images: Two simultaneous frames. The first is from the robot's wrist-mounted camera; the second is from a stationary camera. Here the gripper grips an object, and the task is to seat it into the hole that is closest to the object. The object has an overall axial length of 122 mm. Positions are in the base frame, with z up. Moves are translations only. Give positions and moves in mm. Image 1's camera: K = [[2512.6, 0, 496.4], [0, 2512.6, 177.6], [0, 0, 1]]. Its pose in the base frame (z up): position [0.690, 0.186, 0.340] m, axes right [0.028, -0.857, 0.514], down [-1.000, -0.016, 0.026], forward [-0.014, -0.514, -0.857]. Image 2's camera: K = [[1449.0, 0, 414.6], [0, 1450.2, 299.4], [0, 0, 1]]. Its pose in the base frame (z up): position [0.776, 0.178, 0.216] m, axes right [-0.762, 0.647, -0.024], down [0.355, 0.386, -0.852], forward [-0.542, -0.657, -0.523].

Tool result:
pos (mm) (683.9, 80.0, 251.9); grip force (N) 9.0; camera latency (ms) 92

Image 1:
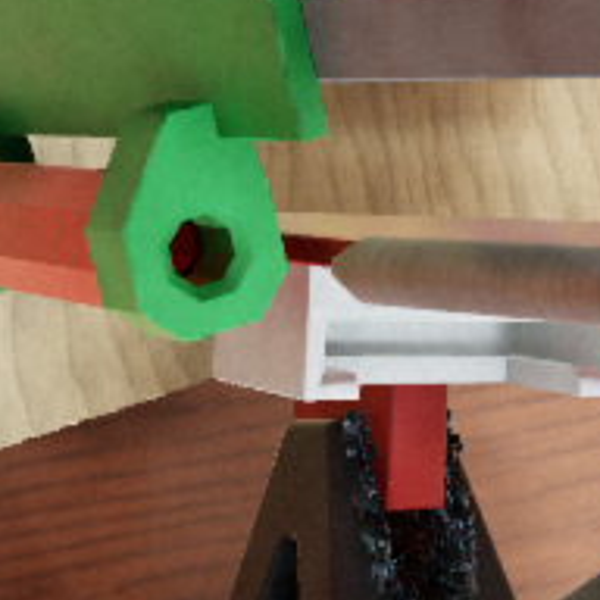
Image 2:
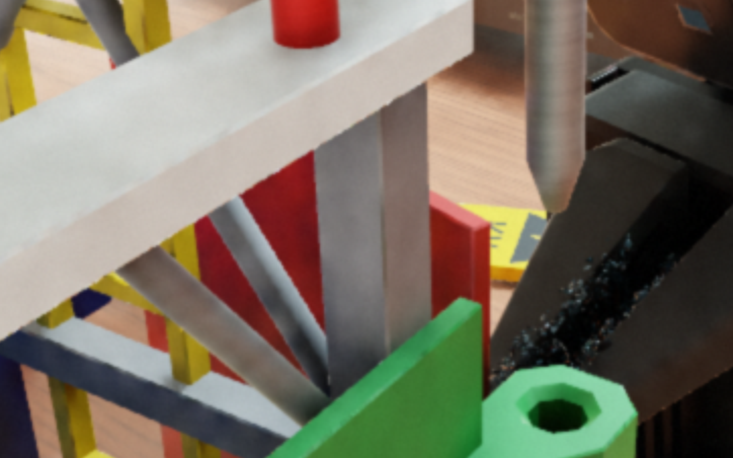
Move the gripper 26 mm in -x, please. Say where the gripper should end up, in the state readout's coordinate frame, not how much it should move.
(657.9, 80.0, 251.9)
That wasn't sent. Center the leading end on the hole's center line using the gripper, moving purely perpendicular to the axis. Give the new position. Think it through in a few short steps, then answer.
Now at (683.9, 80.0, 251.9)
Move by (0.2, 1.6, 0.0)
x: 683.9 + 0.2 = 684.1
y: 80.0 + 1.6 = 81.6
z: 251.9 + 0.0 = 251.9
Answer: (684.1, 81.6, 251.9)
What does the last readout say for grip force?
9.0 N
